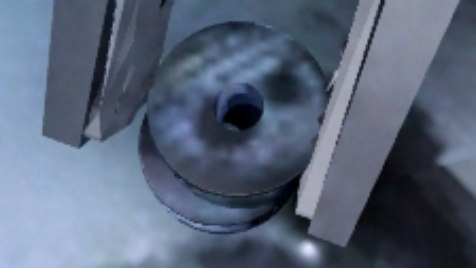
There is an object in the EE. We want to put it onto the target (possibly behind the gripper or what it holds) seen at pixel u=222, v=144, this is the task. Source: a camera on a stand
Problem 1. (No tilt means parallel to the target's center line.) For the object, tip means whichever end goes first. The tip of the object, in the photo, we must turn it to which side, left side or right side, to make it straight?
left

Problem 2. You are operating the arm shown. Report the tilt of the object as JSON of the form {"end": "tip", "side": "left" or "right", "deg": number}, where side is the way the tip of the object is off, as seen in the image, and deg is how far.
{"end": "tip", "side": "right", "deg": 4}

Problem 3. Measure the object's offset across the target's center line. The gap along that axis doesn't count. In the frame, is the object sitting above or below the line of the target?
Above

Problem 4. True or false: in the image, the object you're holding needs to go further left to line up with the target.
True

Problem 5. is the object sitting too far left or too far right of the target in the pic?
too far right
